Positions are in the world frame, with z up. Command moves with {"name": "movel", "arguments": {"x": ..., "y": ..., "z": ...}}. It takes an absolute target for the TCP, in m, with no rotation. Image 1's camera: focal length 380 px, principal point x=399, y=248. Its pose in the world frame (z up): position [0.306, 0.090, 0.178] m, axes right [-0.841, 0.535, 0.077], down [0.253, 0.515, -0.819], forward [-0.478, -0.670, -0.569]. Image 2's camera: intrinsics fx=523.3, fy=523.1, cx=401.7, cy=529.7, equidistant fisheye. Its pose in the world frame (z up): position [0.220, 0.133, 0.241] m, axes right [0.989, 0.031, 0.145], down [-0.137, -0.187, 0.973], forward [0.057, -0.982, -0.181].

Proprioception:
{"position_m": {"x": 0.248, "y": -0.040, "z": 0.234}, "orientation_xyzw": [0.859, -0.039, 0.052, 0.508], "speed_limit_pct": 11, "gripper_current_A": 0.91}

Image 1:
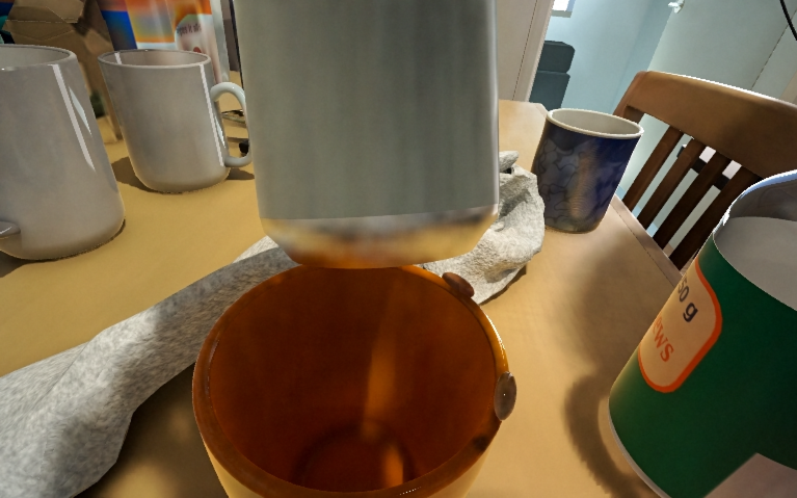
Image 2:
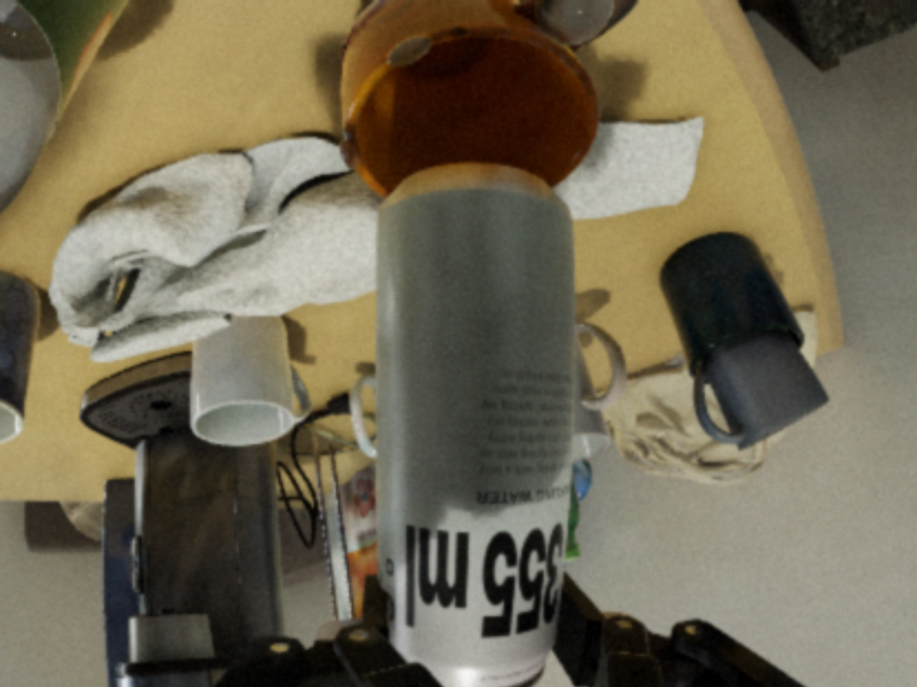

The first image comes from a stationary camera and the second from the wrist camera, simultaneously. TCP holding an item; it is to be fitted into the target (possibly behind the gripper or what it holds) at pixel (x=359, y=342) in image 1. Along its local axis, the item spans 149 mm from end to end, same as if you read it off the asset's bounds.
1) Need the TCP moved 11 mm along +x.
{"name": "movel", "arguments": {"x": 0.259, "y": -0.040, "z": 0.234}}

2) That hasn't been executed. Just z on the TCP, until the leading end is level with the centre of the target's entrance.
{"name": "movel", "arguments": {"x": 0.248, "y": -0.040, "z": 0.205}}

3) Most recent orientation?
[0.859, -0.039, 0.052, 0.508]
